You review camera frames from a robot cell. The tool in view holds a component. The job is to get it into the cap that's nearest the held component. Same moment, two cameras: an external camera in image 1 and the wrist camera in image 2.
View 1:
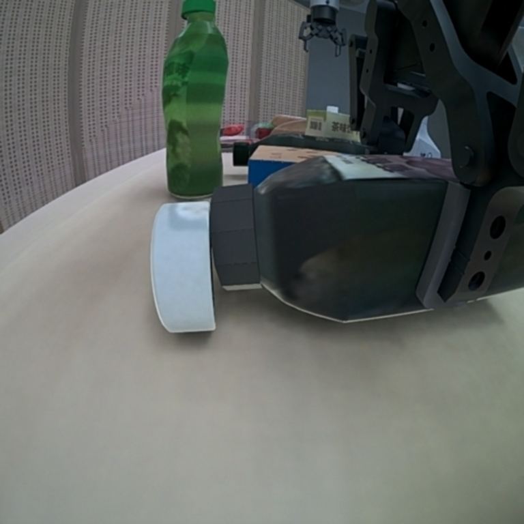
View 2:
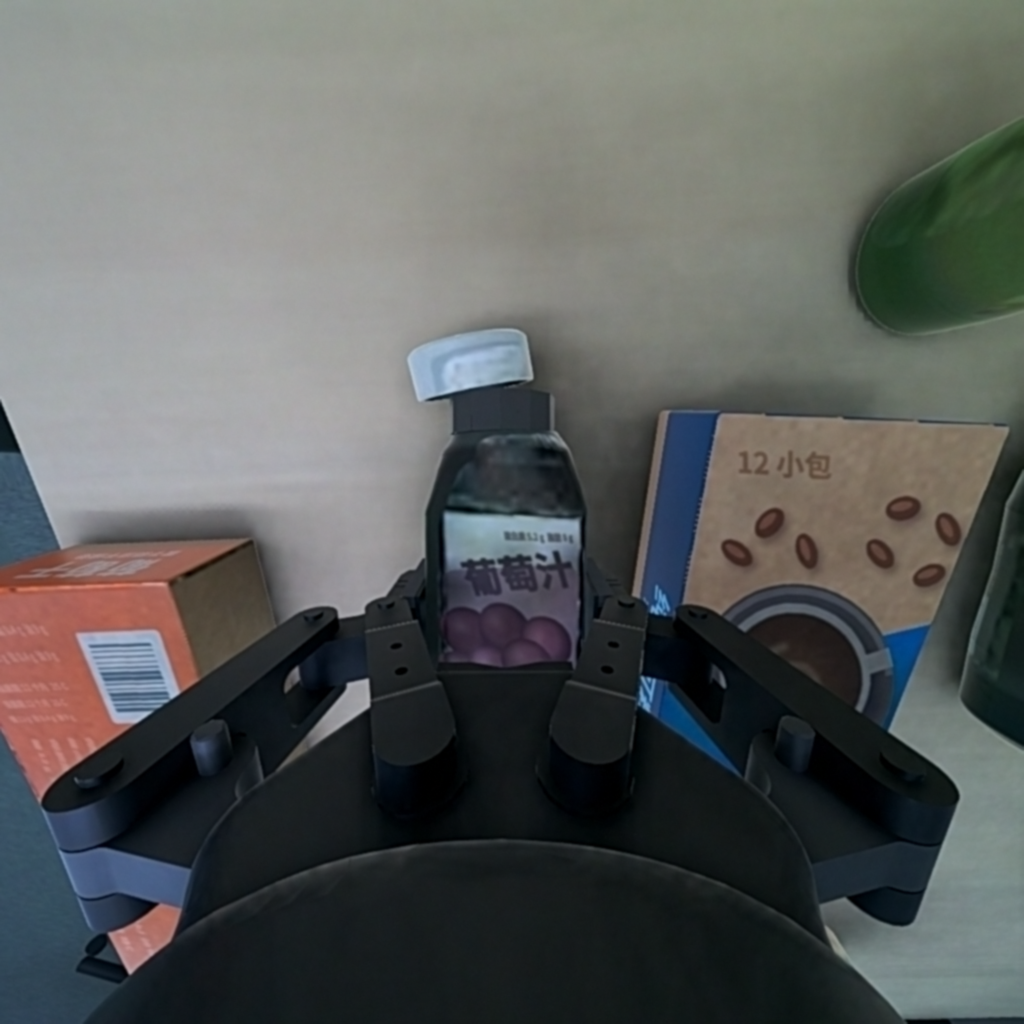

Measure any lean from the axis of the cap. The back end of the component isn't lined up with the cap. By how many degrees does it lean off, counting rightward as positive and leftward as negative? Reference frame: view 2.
-10°
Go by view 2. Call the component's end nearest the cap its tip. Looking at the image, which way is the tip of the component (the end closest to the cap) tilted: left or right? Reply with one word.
right
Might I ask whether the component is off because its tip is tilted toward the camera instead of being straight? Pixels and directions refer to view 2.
No
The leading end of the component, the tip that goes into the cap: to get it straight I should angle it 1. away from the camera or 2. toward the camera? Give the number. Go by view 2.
2
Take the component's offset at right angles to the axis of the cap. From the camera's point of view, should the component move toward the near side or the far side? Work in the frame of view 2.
Toward the far side.
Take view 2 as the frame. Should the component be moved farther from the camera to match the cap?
Yes
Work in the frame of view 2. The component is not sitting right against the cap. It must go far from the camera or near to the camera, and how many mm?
Far from the camera, by 6 mm.
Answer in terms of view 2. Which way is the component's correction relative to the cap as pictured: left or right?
Left
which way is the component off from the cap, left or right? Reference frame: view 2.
right
